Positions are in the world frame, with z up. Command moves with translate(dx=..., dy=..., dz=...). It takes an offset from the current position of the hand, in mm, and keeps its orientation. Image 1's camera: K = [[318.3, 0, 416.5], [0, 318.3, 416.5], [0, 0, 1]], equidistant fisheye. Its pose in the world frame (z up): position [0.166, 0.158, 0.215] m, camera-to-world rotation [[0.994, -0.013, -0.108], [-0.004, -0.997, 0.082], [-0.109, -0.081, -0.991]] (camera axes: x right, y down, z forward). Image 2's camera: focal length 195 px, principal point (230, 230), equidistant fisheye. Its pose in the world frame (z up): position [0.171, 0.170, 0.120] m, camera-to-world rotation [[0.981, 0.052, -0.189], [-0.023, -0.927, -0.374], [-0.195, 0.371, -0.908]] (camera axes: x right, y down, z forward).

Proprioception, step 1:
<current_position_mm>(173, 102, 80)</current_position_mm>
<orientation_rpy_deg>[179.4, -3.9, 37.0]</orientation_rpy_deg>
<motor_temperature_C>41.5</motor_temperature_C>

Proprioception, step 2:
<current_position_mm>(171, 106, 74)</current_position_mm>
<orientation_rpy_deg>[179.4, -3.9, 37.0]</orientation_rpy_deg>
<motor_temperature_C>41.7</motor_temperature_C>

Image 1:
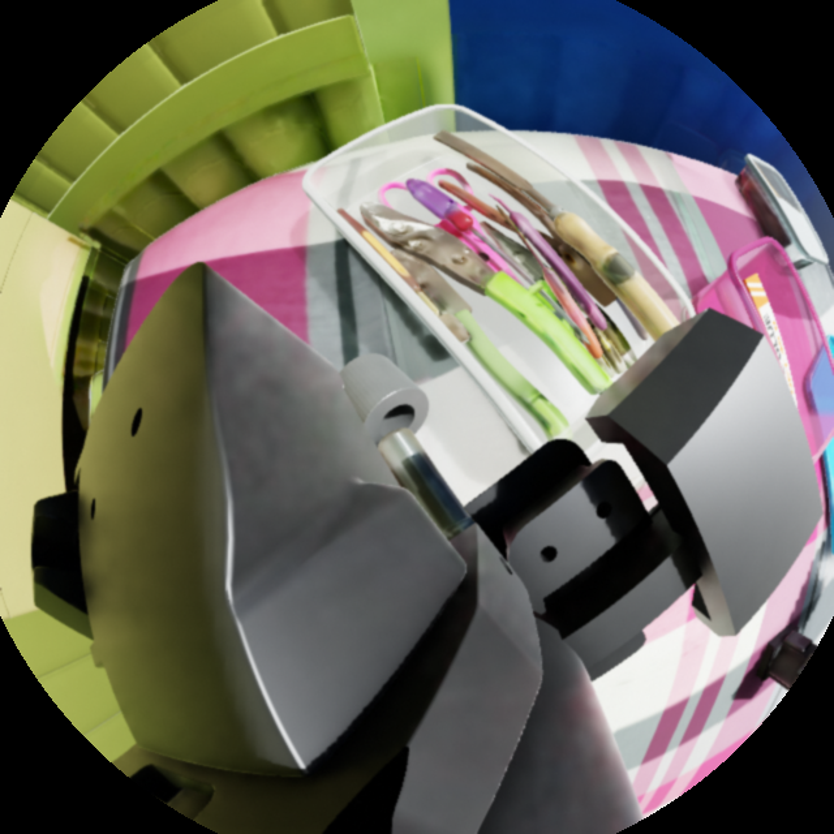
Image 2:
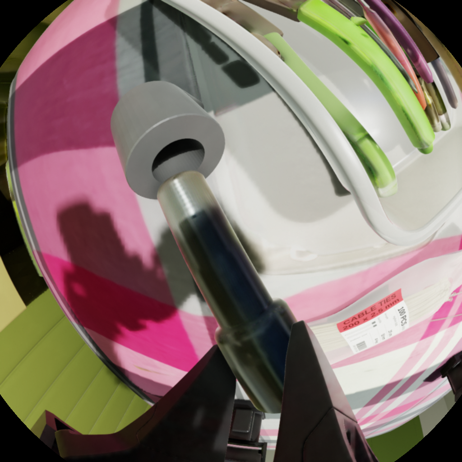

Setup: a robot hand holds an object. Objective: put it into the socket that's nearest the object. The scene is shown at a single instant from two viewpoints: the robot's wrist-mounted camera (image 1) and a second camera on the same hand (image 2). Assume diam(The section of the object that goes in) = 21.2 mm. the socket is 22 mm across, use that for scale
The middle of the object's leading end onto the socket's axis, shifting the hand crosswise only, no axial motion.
translate(dx=4, dy=8, dz=5)
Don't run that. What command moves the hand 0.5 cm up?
translate(dx=0, dy=0, dz=5)
